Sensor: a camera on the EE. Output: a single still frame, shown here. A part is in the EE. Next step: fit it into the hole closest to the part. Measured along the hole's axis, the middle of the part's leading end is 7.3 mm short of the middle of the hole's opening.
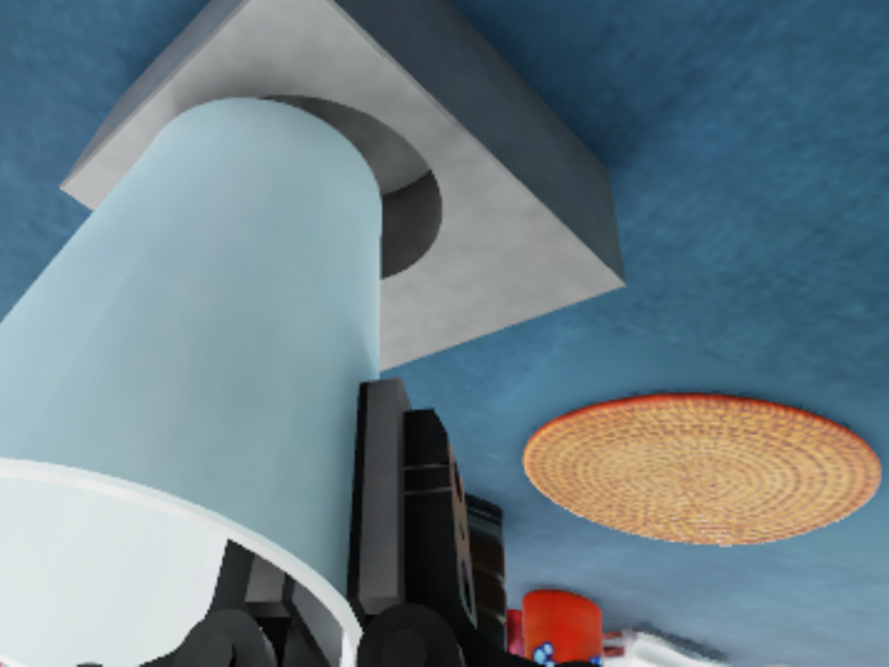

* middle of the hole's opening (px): (308, 202)
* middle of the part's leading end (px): (260, 206)
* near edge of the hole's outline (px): (345, 105)
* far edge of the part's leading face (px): (236, 286)
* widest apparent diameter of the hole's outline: 266 px
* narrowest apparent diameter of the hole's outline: 181 px
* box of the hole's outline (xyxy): [183, 95, 441, 285]
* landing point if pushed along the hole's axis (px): (267, 187)
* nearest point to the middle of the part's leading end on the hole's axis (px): (303, 221)

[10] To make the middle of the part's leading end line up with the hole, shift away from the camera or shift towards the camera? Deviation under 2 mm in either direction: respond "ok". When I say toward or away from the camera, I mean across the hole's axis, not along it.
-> ok

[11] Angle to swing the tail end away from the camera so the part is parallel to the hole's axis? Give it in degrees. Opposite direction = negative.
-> 9.0
